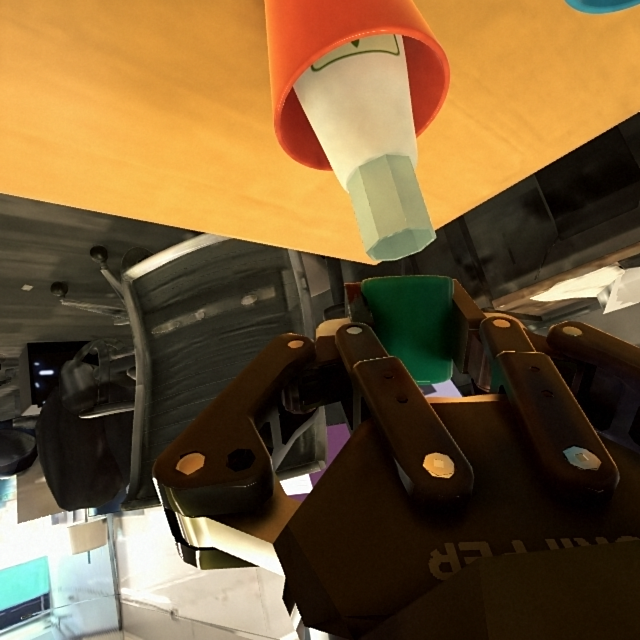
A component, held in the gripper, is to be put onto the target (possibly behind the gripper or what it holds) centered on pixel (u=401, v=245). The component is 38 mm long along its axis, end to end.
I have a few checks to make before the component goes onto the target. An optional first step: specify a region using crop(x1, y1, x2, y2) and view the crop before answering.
crop(320, 200, 520, 400)
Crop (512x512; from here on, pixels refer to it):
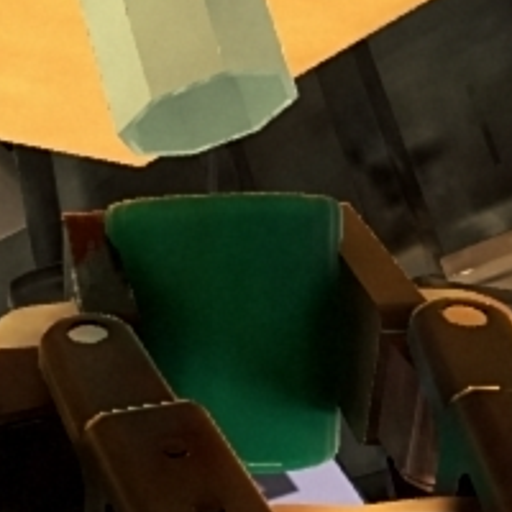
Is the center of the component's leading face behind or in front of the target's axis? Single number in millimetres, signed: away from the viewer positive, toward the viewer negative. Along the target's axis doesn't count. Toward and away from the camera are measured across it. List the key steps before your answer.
Leading end at (220, 201), target at (207, 116)
Gap along the axis ≈ 15.0 mm
Pushed straight on, it lands at (193, 112)
Its miss has a component of 8.5 px toward the viewer
Scale that way ≈ 2.48 px/mm
Offset = 8.5 / 2.48 = 3.4 mm
Answer: -3.4
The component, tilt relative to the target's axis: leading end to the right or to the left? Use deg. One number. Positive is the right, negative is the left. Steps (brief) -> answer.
Leading end at (220, 201)
30 mm back along its center line: (222, 401)
If it were straight, that would be at (279, 393)
The difference has a component of 58.3 px to the left
At about 6.97 px/mm, that's 58.3 / 6.97 = 8.4 mm
Its tail end leans asin(8.4 / 30) = 16° that way, so its leading end points to the right
Answer: 16
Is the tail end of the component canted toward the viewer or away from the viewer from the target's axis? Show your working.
If it were straight, the component would be seen about 72° from end-on
It's seen about 86° from end-on
Its tail end leans 86 - 72 = 14° away from the viewer, so its leading end points toward the viewer
Answer: away
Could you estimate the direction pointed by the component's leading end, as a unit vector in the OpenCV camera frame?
[-0.02, -1.00, -0.03]
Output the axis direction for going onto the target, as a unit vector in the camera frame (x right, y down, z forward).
[-0.22, -0.94, 0.27]
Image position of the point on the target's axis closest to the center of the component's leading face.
(235, 204)
